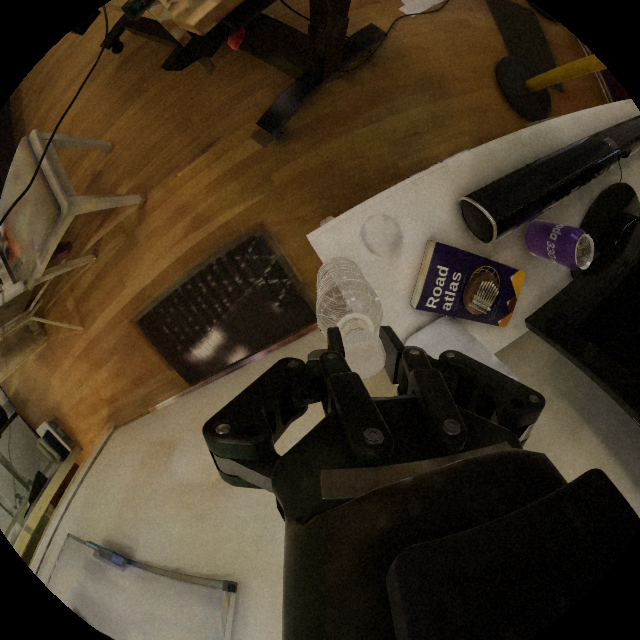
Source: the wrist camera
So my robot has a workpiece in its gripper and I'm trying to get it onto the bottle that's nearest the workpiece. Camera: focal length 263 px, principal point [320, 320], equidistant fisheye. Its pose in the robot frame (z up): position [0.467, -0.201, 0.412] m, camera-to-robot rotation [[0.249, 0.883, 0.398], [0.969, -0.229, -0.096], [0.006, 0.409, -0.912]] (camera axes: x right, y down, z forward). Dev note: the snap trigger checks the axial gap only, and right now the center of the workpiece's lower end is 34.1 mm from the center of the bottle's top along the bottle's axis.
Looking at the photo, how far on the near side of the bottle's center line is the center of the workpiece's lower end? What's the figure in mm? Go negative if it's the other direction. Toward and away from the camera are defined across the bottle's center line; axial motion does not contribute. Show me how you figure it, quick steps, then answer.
Leading end at [360, 348], bottle at [356, 338]
Gap along the axis ≈ 34.1 mm
Pushed straight on, it lands at [353, 325]
Its miss has a component of 13.4 px to the near side
Scale that way ≈ 1.16 px/mm
Offset = 13.4 / 1.16 = 11.6 mm
Answer: 11.6
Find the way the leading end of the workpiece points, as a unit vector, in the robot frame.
[-0.10, 0.01, -0.99]
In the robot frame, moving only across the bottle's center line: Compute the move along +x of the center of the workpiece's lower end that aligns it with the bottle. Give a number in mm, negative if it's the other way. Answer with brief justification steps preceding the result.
Move right ≈ -0.2 mm, along [-0.05, 1.00, 0.00]
Move to the far side ≈ 11.6 mm, along [1.00, 0.05, 0.00]
x: -0.2 × -0.05 + 11.6 × 1.0 = 11.6 mm
Answer: 11.6
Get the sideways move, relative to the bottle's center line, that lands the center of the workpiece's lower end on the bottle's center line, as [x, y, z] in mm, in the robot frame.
[11.6, 0.3, 0.0]
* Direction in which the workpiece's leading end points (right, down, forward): [-0.02, -0.50, 0.87]
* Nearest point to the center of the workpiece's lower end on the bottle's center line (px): [363, 363]
